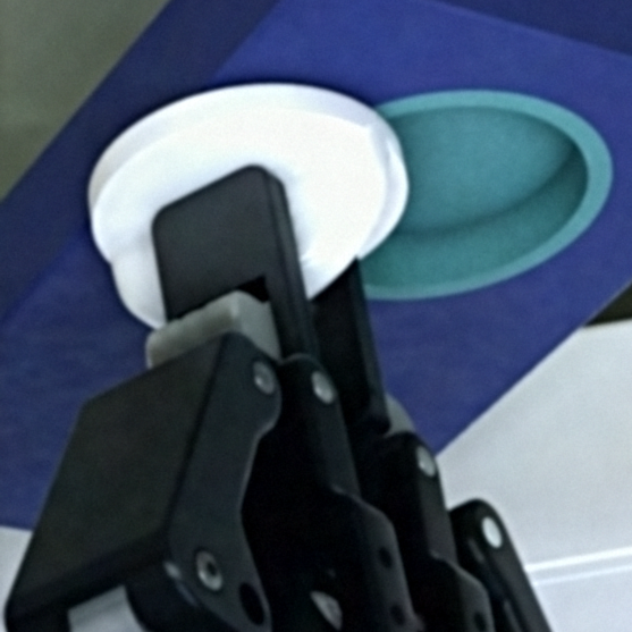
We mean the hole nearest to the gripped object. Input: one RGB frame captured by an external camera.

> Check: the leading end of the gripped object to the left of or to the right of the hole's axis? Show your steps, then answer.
Leading end at [246, 181], hole at [434, 199]
Gap along the axis ≈ 2.0 mm
Pushed straight in, it lands at [245, 171]
Its miss has a component of 182.0 px left
Scale that way ≈ 6.14 px/mm
Offset = 182.0 / 6.14 = 29.6 mm
Answer: left
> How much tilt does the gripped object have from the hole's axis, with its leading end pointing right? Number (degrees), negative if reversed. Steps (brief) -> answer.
Leading end at [246, 181]
10 mm back along its center line: [255, 232]
If it were straight, that would be at [254, 233]
The difference has a component of 0.7 px right
At about 6.32 px/mm, that's 0.7 / 6.32 = 0.1 mm
Its rear end leans asin(0.1 / 10) = 1° that way, so its leading end points left
Answer: -1
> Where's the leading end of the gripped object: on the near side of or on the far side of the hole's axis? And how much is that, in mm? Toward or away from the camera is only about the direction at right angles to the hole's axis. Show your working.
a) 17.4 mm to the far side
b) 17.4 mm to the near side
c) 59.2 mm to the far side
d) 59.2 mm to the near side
Leading end at [246, 181], hole at [434, 199]
Gap along the axis ≈ 2.0 mm
Pushed straight in, it lands at [245, 171]
Its miss has a component of 60.1 px to the near side
Scale that way ≈ 3.46 px/mm
Offset = 60.1 / 3.46 = 17.4 mm
Answer: b
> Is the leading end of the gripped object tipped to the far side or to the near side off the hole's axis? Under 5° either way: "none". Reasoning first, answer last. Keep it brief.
If it were straight, the gripped object would be seen about 55° from end-on
It's seen about 55° from end-on
Its rear end leans 55 - 55 = 0°
Answer: none
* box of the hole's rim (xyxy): [279, 106, 587, 286]
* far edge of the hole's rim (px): [445, 282]
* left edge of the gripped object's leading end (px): [91, 210]
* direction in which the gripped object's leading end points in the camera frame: [-0.17, -0.81, 0.56]
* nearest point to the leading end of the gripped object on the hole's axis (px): [436, 209]
